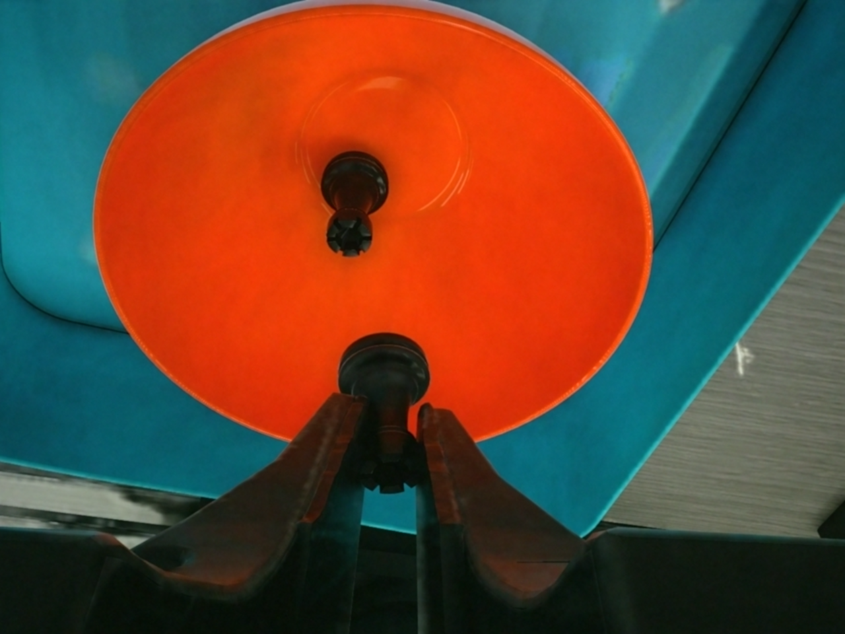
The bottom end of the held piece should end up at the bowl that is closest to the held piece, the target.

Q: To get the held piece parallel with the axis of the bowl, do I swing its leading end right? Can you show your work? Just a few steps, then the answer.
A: Leading end at (383, 363)
20 mm back along its center line: (388, 442)
If it were straight, that would be at (379, 443)
The difference has a component of 9.5 px right
At about 5.67 px/mm, that's 9.5 / 5.67 = 1.7 mm
Its tail end leans asin(1.7 / 20) = 5° that way, so its leading end points left
Answer: Yes

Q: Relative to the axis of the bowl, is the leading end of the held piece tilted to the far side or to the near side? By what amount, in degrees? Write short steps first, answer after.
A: If it were straight, the held piece would be seen about 45° from end-on
It's seen about 44° from end-on
Its tail end leans 45 - 44 = 1° to the near side, so its leading end points to the far side
Answer: Far side, 1°

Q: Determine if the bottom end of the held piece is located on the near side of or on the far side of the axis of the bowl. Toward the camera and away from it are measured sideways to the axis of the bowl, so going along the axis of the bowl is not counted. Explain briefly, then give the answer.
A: Leading end at (383, 363), bowl at (375, 281)
Gap along the axis ≈ 18.6 mm
Pushed straight in, it lands at (386, 302)
Its miss has a component of 20.2 px to the far side
Scale that way ≈ 3.66 px/mm
Offset = 20.2 / 3.66 = 5.5 mm
Answer: Far side

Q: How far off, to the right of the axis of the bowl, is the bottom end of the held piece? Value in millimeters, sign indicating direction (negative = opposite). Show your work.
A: Leading end at (383, 363), bowl at (375, 281)
Gap along the axis ≈ 18.6 mm
Pushed straight in, it lands at (386, 302)
Its miss has a component of 11.7 px right
Scale that way ≈ 4.76 px/mm
Offset = 11.7 / 4.76 = 2.5 mm
Answer: 2.5

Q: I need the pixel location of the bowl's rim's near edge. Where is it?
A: (389, 16)

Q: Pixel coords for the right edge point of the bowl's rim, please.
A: (636, 297)

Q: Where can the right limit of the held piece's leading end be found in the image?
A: (427, 363)

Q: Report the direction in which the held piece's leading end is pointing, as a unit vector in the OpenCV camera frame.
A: [-0.09, -0.64, 0.76]
